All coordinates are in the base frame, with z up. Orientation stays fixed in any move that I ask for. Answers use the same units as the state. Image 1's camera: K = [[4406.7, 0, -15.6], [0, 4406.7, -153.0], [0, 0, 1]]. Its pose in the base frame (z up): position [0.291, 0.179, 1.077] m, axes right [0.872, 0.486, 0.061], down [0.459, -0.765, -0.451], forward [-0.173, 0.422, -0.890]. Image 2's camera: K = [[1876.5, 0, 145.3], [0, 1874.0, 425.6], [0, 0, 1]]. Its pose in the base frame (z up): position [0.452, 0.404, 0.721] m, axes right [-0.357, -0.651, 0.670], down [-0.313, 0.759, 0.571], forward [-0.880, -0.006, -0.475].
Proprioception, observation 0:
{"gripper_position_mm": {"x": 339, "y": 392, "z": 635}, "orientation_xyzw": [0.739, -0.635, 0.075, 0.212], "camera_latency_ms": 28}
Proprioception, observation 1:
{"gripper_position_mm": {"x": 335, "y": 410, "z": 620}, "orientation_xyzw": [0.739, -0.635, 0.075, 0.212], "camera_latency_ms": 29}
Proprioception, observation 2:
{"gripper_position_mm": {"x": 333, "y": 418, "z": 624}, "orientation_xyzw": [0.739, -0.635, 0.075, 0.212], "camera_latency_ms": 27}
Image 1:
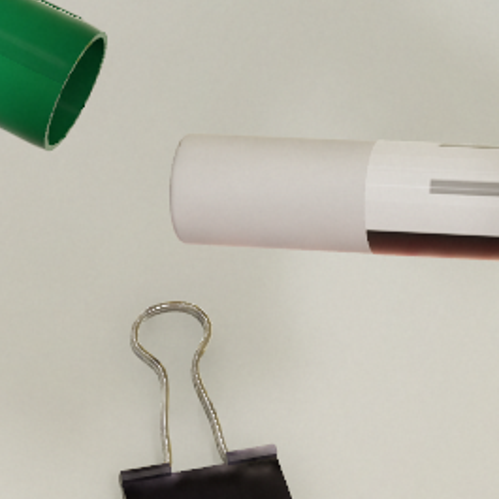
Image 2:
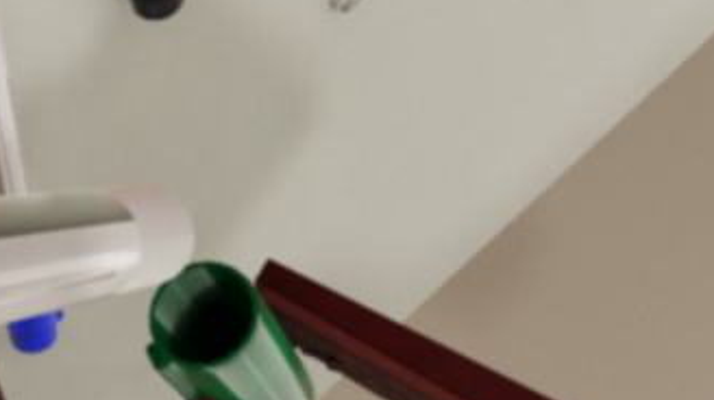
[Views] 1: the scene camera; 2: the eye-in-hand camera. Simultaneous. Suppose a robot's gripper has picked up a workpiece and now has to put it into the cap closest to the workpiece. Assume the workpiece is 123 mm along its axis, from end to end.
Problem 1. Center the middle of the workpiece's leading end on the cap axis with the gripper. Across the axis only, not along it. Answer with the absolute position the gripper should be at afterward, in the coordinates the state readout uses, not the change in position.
{"x": 332, "y": 420, "z": 631}
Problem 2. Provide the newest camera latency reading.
27 ms
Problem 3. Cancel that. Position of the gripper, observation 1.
{"x": 335, "y": 410, "z": 620}
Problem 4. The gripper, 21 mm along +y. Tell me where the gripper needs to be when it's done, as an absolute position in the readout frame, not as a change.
{"x": 333, "y": 439, "z": 624}
